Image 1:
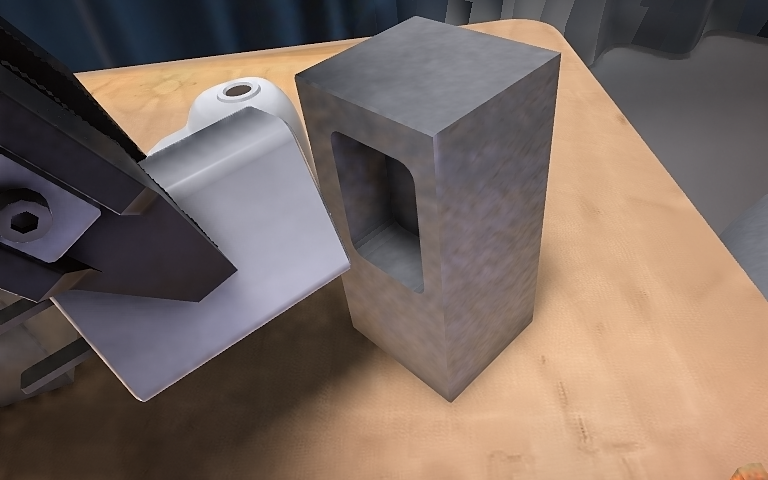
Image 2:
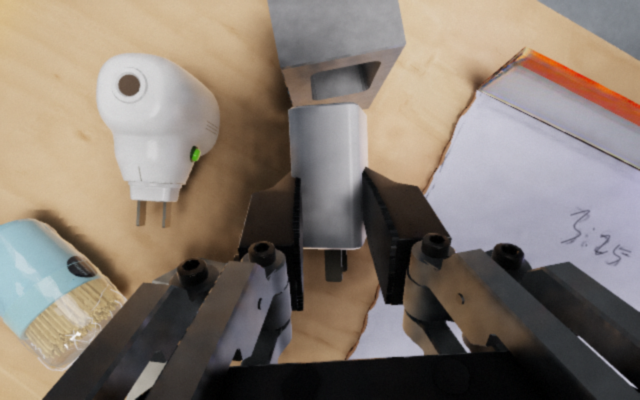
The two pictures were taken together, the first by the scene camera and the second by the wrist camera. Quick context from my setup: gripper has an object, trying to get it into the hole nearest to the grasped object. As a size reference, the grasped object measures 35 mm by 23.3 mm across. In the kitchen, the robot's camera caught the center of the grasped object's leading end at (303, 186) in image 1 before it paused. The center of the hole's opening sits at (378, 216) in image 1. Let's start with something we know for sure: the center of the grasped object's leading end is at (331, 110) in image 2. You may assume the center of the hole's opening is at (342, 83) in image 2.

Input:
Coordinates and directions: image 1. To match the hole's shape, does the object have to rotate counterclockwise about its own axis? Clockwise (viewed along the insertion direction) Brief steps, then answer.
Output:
Across its leading end, its midline runs from (267, 108) to (333, 252)
Matched to the hole, that would run from (276, 114) to (324, 244)
So it's rolled about 14° counterclockwise
Answer: no
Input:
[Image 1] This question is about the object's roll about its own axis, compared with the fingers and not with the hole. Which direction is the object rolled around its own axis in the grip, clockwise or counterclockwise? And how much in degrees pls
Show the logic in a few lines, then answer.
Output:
Across its leading end, its midline runs from (267, 108) to (333, 252)
Square in the fingers, that would run from (277, 115) to (323, 243)
So it's rolled about 15° counterclockwise
Answer: counterclockwise, 15°
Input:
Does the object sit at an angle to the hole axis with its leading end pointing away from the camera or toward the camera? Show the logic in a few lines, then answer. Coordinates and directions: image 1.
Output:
If it were straight, the object would be seen about 66° from end-on
It's seen about 76° from end-on
Its rear end leans 76 - 66 = 10° away from the camera, so its leading end points toward the camera
Answer: toward
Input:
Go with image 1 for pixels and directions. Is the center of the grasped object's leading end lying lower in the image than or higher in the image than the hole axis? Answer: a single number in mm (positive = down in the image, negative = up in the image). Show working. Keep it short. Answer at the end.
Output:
Leading end at (303, 186), hole at (378, 216)
Gap along the axis ≈ 12.4 mm
Pushed straight in, it lands at (347, 159)
Its miss has a component of 64.6 px up in the image
Scale that way ≈ 4.54 px/mm
Offset = 64.6 / 4.54 = 14.2 mm
Answer: -14.2
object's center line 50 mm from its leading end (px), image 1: (67, 322)
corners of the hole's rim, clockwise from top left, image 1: (327, 126), (413, 167), (425, 299), (353, 251)
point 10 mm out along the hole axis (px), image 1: (345, 239)
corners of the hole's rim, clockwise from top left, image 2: (310, 73), (382, 59), (368, 90), (312, 101)
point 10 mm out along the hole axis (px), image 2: (347, 108)
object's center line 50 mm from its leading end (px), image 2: (335, 245)
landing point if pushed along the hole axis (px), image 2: (324, 76)
